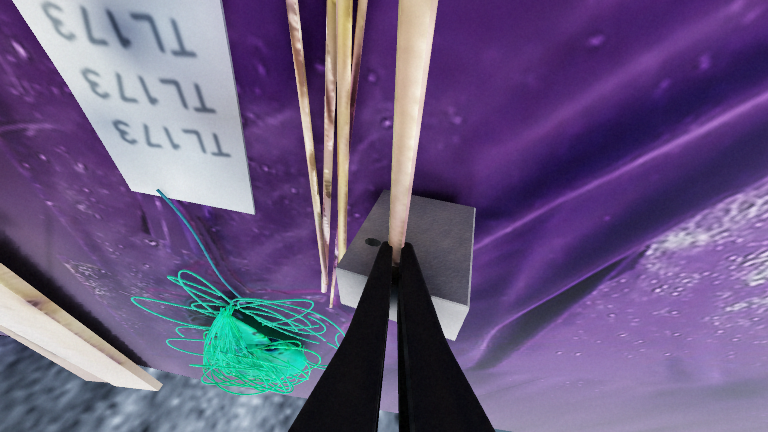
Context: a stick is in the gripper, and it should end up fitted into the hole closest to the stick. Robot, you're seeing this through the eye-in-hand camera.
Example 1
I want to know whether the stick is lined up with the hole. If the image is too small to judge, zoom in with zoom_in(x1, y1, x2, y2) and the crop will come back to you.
zoom_in(300, 200, 460, 360)
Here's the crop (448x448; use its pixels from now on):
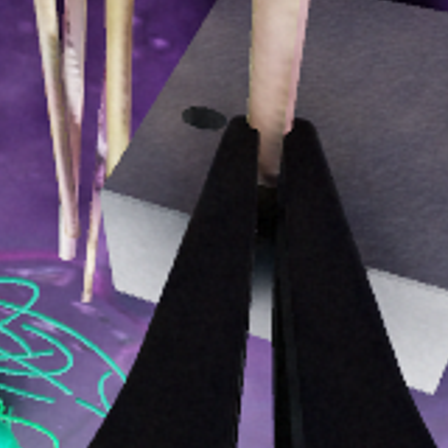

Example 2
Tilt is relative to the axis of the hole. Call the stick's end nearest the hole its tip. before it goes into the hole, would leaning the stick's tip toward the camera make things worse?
no

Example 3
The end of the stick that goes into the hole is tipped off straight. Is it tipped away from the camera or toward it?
away
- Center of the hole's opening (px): (204, 118)
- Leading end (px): (264, 175)
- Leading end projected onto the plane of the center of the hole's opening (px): (264, 180)

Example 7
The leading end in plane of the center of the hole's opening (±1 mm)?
Yes

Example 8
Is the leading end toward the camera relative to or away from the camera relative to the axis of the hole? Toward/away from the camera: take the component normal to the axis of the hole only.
Toward

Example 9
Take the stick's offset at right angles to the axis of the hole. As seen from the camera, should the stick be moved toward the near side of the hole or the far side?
far
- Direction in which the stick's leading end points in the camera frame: [0.01, 0.52, 0.85]
